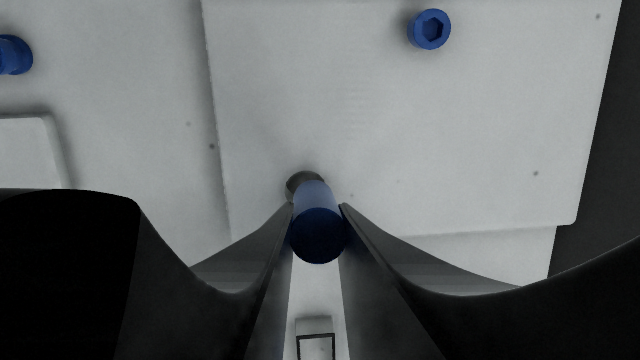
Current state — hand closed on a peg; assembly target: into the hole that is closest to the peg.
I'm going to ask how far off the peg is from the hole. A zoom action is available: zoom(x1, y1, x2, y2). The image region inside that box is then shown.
zoom(210, 130, 400, 320)
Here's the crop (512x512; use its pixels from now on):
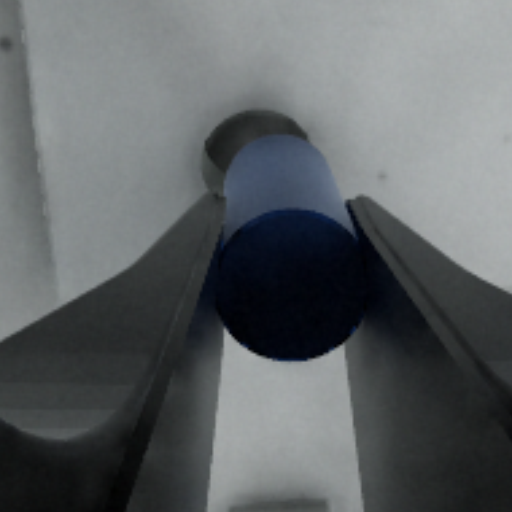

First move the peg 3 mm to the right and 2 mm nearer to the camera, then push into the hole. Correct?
Not yet. That move goes the wrong way. Tilt the peg's back end 11 degrees further from the camera, pivoting on its leading end. Move the peg 3 mm to the left and 2 mm nearer to the camera. Then slide it straight in.

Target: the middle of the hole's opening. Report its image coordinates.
[257, 163]

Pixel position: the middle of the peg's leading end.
[279, 187]

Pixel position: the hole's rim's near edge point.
[249, 110]

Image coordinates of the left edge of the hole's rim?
[201, 172]

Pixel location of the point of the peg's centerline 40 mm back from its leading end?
[288, 261]

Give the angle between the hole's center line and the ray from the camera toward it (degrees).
22 degrees

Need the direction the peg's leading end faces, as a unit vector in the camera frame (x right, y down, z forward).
[-0.04, -0.15, 0.99]

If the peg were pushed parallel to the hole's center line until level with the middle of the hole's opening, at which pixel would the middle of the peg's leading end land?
[277, 175]
